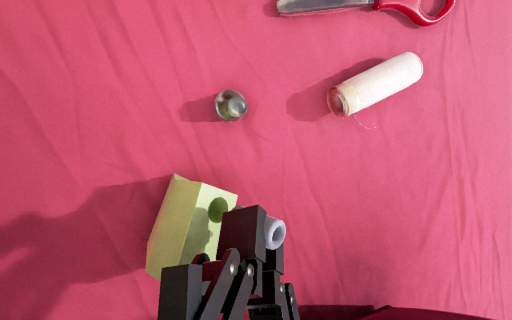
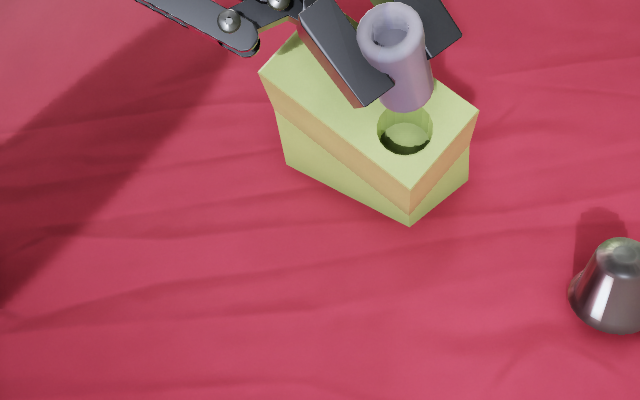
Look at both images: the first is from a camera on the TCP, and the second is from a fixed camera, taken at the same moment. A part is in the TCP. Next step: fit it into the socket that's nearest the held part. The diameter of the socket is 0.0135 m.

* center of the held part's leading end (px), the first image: (236, 217)
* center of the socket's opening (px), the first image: (218, 210)
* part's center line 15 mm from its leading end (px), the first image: (259, 227)
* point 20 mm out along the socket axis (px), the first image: (245, 215)
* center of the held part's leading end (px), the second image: (405, 88)
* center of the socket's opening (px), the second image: (404, 128)
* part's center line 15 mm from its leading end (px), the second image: (395, 54)
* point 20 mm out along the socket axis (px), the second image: (405, 94)
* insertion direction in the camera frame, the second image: [0.11, 0.26, 0.96]
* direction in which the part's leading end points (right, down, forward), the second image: [0.24, 0.29, 0.93]
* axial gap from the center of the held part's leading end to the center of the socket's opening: 1.65 cm
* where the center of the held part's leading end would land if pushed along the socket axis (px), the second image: (404, 116)
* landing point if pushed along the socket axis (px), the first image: (214, 212)

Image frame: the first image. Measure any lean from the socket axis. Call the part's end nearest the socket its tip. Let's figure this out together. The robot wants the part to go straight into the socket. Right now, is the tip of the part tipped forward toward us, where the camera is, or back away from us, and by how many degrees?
Forward toward us, 3 degrees.

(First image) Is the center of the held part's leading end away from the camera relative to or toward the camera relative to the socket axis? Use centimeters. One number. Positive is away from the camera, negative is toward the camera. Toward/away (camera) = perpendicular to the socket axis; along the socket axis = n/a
-0.24

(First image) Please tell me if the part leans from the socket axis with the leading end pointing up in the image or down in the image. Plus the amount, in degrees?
up, 7°

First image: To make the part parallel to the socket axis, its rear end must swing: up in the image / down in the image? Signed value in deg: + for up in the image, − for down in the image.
7

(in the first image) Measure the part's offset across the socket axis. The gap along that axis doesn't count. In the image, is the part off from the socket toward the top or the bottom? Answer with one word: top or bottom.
bottom

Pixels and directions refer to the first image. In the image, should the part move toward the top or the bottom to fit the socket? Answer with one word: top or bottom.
top
